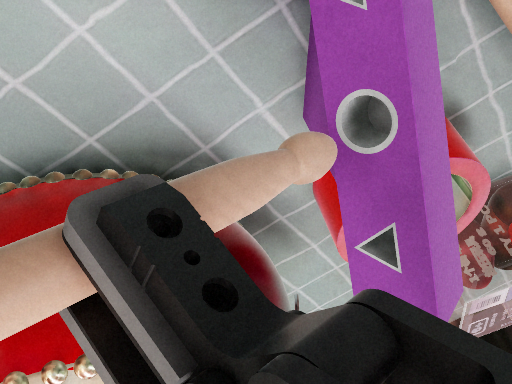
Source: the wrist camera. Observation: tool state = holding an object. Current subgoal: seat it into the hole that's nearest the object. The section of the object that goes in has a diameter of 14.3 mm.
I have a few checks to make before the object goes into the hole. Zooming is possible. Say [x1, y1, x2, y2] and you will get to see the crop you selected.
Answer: [130, 0, 380, 250]
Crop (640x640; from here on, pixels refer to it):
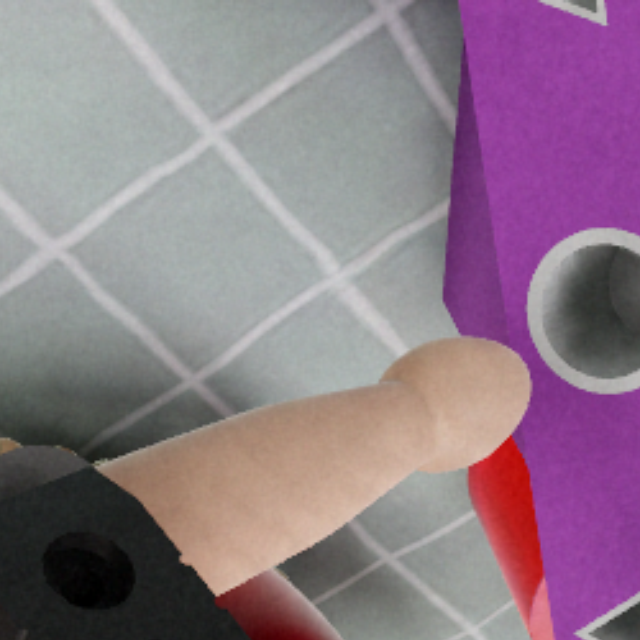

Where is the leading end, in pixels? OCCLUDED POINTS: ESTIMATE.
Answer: [509, 376]

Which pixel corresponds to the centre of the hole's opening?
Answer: [604, 312]

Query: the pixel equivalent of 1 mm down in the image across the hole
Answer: 7.5

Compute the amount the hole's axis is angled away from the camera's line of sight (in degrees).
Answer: 21.8°

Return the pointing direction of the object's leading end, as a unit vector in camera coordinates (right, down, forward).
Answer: [0.68, -0.32, 0.66]

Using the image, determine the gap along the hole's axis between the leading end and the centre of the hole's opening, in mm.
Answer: 34 mm

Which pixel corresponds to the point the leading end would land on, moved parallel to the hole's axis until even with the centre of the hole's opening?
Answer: [611, 327]

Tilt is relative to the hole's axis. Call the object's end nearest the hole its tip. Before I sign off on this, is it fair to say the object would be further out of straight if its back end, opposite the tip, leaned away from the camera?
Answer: Yes

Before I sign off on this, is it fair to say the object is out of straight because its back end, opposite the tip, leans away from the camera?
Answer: Yes
